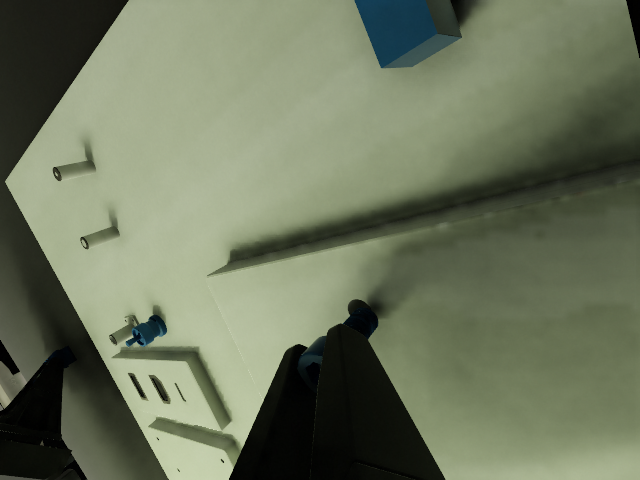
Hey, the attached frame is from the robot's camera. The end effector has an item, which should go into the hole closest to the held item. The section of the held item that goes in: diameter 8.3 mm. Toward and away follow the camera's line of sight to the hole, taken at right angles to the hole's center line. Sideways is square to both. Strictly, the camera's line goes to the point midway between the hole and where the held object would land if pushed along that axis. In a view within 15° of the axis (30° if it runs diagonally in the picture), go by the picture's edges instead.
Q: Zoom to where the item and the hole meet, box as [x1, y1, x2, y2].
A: [330, 280, 430, 380]
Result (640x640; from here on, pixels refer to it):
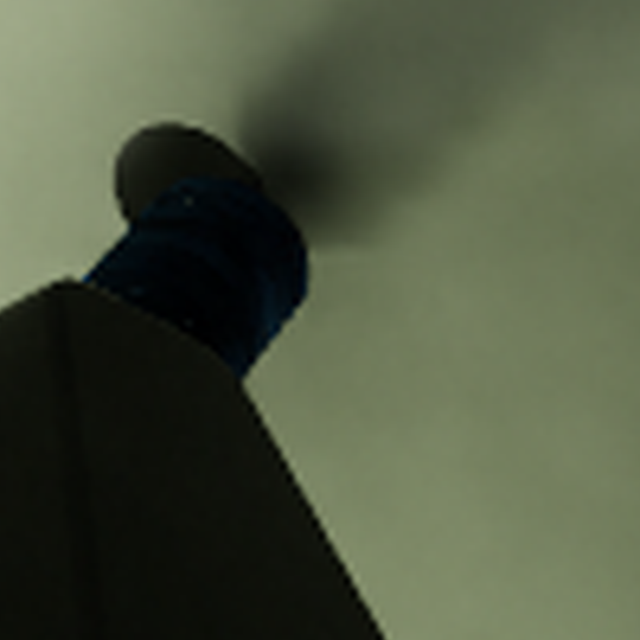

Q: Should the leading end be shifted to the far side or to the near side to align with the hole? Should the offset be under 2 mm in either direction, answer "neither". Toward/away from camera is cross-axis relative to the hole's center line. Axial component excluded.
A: Far side

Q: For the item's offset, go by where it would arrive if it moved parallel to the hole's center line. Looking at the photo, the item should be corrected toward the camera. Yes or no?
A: No

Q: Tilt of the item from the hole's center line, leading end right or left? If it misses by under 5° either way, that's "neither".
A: neither

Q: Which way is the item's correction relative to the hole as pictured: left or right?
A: Left

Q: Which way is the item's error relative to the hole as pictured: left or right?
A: Right
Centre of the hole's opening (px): (192, 206)
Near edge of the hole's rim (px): (237, 156)
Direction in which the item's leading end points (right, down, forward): [0.51, -0.32, 0.80]
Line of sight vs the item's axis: 39°
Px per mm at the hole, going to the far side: 14.5
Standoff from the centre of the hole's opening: 3.5 mm
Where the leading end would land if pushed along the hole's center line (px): (263, 210)
